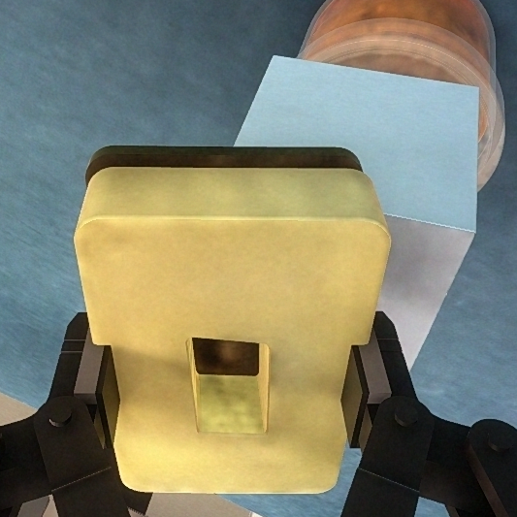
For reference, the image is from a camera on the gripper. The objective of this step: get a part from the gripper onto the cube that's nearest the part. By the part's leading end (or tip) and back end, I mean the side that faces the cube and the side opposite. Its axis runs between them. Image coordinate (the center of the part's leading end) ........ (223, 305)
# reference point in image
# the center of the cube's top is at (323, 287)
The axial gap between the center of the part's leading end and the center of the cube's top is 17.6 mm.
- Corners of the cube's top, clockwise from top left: (215, 180), (478, 231), (410, 374), (214, 326)
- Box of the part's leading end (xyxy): [84, 141, 365, 416]
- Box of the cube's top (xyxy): [214, 180, 478, 374]
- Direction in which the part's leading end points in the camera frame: [0.01, -0.64, 0.76]
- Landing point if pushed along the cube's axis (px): (239, 263)
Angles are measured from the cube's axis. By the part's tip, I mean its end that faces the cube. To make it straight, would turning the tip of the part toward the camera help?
Yes
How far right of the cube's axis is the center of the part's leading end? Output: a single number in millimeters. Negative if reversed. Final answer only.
-27.4
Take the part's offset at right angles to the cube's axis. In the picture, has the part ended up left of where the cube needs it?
Yes
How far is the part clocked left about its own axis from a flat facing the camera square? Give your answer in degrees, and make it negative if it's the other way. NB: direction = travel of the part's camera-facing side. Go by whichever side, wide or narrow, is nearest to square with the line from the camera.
-1
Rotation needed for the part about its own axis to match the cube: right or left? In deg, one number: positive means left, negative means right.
-2
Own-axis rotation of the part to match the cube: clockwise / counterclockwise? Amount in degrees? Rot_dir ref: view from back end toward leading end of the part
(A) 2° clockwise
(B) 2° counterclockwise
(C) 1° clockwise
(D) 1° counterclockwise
A
